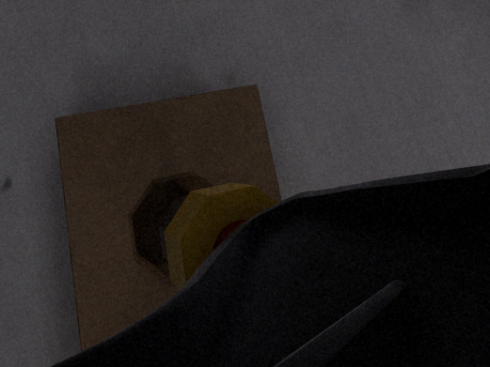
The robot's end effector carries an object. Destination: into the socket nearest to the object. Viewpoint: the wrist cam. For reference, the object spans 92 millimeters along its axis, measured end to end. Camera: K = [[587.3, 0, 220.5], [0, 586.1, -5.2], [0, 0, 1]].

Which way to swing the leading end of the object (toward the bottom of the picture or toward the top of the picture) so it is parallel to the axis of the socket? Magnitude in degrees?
Down, 3.8°

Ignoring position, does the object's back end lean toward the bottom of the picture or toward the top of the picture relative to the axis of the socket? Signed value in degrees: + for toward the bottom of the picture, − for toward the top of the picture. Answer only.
+3.8

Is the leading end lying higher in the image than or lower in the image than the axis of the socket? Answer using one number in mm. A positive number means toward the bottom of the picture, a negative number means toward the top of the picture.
+0.2
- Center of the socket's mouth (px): (181, 226)
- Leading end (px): (195, 232)
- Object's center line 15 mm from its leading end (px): (216, 241)
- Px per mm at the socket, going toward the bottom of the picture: 4.2
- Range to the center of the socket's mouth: 16.3 cm
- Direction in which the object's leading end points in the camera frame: [-0.31, 0.25, 0.92]

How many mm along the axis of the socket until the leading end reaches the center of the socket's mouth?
Hard to tell when looking along the axis: roughly 13 to 30 mm. A side view would help.
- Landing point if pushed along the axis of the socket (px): (180, 227)
